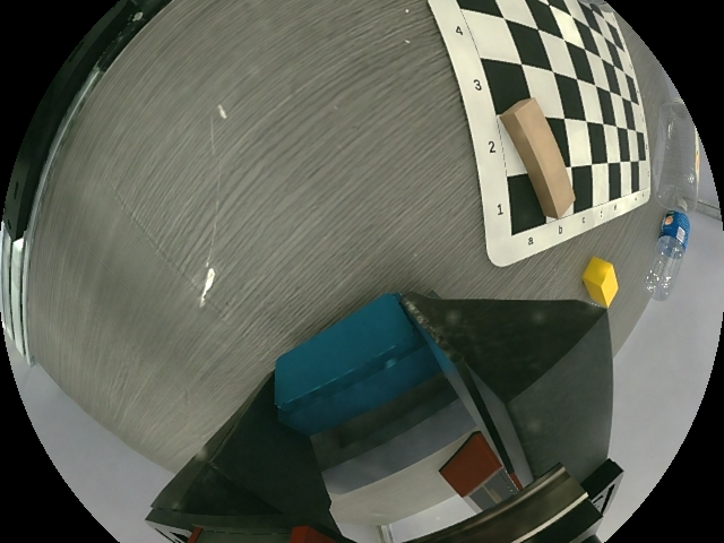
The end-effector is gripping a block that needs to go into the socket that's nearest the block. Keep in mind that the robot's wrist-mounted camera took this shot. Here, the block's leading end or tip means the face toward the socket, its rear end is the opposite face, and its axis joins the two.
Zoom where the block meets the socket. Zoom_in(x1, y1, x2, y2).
zoom_in(180, 253, 470, 543)
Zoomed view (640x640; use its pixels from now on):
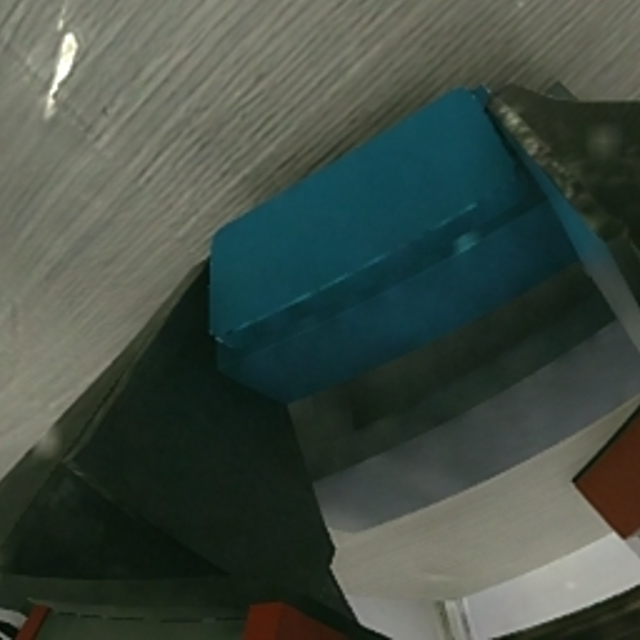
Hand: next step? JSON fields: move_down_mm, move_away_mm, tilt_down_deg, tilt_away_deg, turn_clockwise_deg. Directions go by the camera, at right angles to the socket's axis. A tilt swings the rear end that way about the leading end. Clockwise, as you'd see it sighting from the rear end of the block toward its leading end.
{"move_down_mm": 4.5, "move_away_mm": 0.9, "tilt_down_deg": 2, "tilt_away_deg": 9, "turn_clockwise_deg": -1}
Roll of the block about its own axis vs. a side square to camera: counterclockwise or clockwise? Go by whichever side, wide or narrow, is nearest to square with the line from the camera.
clockwise
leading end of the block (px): (407, 277)
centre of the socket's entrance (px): (427, 321)
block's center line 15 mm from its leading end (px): (367, 239)
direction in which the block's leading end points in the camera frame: [0.48, 0.72, 0.50]
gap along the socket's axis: 12.9 mm
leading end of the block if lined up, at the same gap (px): (390, 293)
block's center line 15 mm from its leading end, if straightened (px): (359, 236)
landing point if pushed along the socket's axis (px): (443, 306)
